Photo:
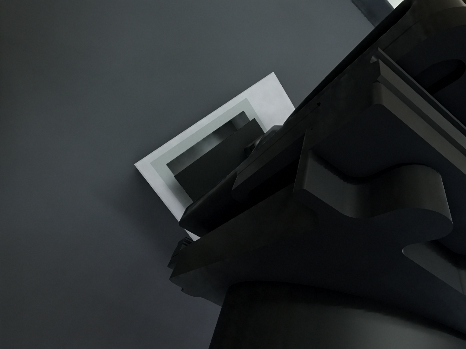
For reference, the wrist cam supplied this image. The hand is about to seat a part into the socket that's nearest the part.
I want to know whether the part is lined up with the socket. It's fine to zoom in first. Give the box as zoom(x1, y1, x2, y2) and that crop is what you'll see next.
zoom(90, 59, 380, 349)
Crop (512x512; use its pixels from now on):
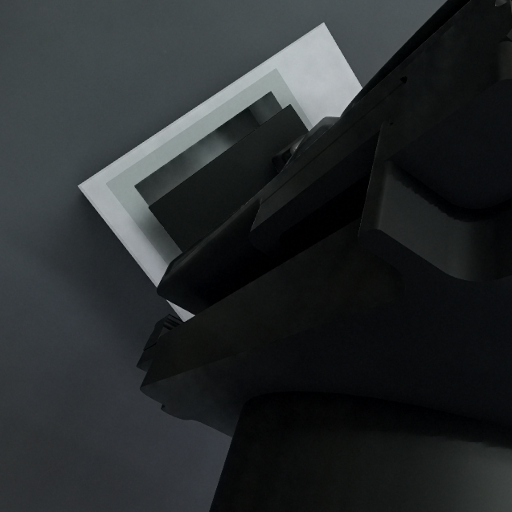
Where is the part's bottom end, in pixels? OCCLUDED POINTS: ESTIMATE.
(265, 214)
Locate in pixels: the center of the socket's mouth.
(247, 195)
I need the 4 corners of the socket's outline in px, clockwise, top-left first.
(133, 185), (271, 90), (343, 203), (222, 304)
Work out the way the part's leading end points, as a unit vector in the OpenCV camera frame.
[-0.27, 0.01, 0.96]
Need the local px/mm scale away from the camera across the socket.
2.2
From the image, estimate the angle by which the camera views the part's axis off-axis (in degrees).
17
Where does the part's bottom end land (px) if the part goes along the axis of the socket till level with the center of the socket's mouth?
(252, 213)
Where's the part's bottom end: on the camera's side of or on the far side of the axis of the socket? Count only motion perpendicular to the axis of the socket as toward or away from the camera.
far side
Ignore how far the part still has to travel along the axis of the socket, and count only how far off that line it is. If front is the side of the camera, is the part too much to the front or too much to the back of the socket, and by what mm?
Too much to the back, 2.3 mm.
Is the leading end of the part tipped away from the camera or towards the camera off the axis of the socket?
away
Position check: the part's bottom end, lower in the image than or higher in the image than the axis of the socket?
lower
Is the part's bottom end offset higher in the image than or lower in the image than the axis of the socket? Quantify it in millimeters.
7.8 mm lower
